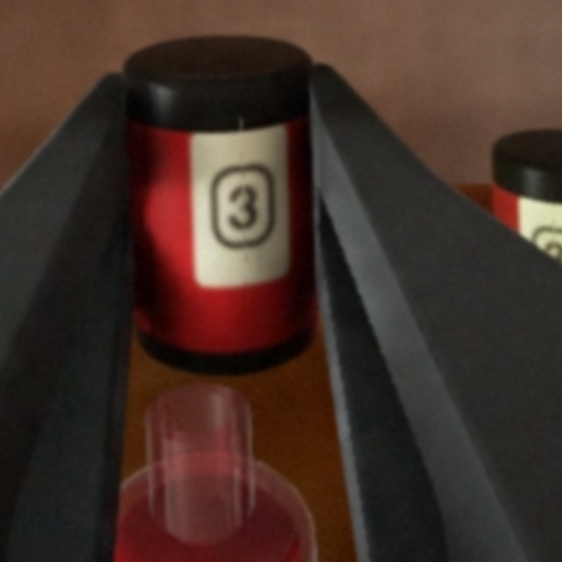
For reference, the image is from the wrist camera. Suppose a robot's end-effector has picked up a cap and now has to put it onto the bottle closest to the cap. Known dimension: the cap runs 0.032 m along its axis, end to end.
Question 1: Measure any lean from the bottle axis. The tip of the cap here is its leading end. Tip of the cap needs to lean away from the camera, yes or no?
No
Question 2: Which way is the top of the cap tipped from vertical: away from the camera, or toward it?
toward
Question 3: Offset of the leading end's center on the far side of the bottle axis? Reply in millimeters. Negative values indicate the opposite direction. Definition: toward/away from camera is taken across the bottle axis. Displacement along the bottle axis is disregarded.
-6.8
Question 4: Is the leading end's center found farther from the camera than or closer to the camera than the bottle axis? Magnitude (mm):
Closer, 6.8 mm
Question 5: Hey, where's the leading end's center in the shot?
(226, 322)
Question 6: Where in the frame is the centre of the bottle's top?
(198, 411)
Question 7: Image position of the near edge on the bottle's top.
(198, 444)
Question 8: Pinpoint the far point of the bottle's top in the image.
(197, 383)
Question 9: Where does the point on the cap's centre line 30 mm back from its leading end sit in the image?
(217, 70)
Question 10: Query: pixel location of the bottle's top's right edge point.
(250, 409)
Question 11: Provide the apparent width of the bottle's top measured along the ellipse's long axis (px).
105 px
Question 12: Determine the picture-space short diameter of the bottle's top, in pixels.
60 px
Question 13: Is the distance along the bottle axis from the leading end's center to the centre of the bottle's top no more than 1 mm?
No
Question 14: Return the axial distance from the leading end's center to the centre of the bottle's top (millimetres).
14.4 mm
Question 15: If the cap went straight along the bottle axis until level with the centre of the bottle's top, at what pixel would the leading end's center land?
(231, 443)
